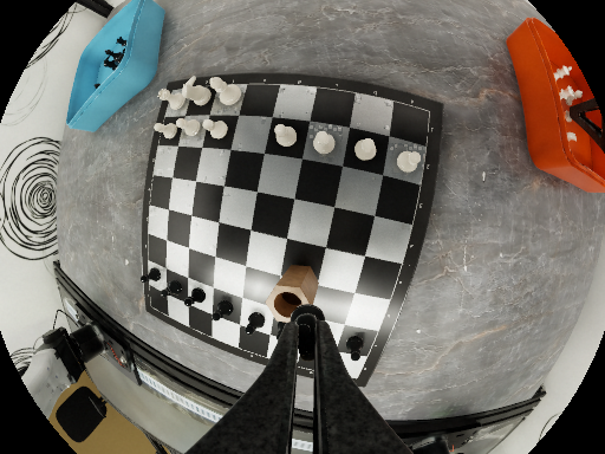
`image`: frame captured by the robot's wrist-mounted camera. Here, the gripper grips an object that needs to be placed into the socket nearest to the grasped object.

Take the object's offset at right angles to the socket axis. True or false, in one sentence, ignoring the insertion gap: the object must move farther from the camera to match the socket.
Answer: True, it must move farther from the camera.
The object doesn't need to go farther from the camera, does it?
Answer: Yes, it does.
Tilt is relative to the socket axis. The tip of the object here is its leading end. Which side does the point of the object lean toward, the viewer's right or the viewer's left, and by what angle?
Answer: The viewer's left, 7°
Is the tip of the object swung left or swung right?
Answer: It's swung left.
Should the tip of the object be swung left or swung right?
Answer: It should be swung right.
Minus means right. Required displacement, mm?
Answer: 13.4 mm
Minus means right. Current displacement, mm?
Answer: -13.4 mm
